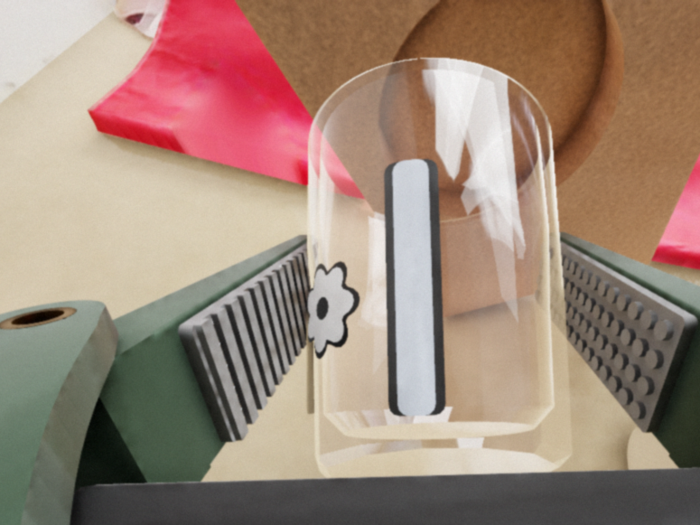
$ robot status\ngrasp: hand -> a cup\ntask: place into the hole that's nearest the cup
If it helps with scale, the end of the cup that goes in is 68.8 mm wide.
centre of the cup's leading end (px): (431, 167)

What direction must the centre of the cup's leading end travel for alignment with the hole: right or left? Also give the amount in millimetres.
right, 21.8 mm

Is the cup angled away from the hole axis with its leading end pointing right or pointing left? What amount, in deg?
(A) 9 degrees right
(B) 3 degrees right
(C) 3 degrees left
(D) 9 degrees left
A
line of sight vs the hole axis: 38 degrees
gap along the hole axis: 13.2 mm
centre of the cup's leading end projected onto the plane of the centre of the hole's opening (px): (426, 137)
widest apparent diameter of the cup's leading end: 243 px
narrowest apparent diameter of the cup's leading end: 170 px
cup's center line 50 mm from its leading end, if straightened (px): (455, 312)

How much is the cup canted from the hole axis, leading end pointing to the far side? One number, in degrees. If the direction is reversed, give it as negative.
-13

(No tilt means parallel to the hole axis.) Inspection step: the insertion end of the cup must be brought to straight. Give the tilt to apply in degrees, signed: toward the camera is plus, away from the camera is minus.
-13°
